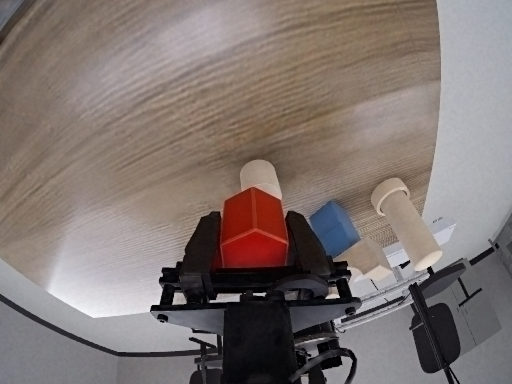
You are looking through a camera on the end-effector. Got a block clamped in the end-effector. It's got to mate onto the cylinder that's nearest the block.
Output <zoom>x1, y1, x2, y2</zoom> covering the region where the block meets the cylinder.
<zoom>190, 140, 340, 290</zoom>
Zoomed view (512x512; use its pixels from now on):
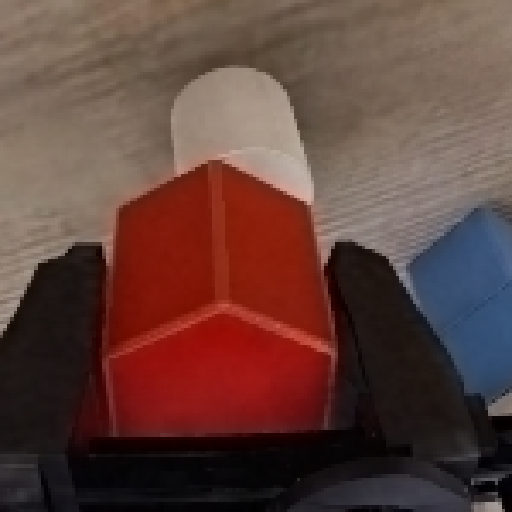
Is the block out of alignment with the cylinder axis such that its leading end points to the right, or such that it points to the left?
right
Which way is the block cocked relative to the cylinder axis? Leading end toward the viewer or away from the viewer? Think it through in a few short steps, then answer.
Leading end at [214, 247]
30 mm back along its center line: [219, 357]
If it were straight, that would be at [232, 369]
The difference has a component of 12.4 px toward the viewer
At about 3.2 px/mm, that's 12.4 / 3.2 = 3.9 mm
Its rear end leans asin(3.9 / 30) = 7° that way, so its leading end points away from the viewer
Answer: away
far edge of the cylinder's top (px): [254, 247]
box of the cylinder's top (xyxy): [180, 150, 314, 248]
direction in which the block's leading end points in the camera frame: [-0.04, -0.58, 0.81]
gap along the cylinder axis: 10.5 mm
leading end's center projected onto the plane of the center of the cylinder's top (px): [208, 211]
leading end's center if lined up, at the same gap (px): [255, 238]
